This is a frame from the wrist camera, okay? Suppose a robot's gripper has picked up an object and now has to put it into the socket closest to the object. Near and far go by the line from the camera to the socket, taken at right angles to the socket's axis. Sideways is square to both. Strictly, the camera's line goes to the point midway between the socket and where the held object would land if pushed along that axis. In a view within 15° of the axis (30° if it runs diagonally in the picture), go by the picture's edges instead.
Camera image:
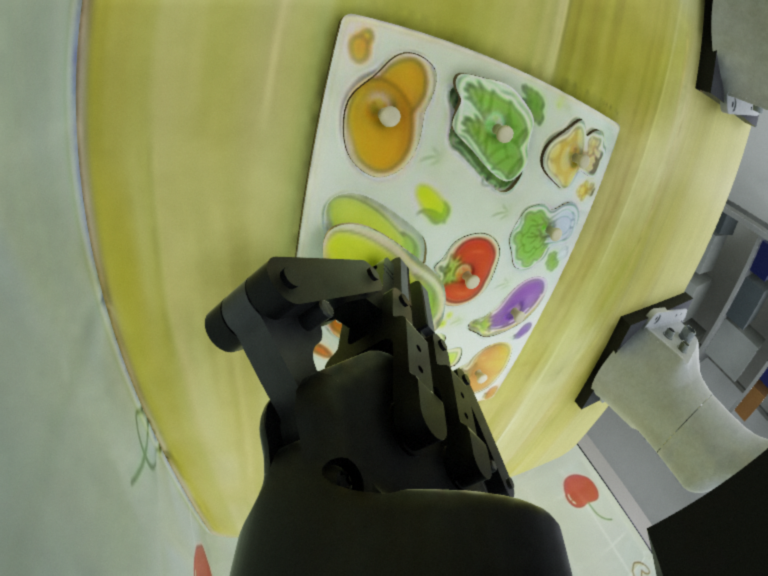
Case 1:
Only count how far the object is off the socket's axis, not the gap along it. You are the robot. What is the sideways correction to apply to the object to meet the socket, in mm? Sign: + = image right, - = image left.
+7.9 mm
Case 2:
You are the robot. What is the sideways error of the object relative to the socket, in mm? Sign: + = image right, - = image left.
-7.9 mm
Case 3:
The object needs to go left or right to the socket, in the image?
Right
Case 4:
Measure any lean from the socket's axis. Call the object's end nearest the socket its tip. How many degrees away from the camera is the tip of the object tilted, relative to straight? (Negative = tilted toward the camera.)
13°
